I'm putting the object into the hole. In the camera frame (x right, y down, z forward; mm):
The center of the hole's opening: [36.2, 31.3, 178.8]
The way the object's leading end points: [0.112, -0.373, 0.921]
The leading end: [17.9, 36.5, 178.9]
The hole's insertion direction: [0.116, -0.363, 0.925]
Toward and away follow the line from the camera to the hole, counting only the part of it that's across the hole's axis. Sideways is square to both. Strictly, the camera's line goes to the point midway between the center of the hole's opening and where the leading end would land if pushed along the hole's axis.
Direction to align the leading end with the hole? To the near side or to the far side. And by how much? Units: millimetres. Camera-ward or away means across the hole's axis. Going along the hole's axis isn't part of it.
Near side, 3 mm
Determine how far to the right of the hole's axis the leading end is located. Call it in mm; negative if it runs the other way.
-18
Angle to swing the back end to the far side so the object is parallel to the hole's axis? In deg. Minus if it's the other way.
-1
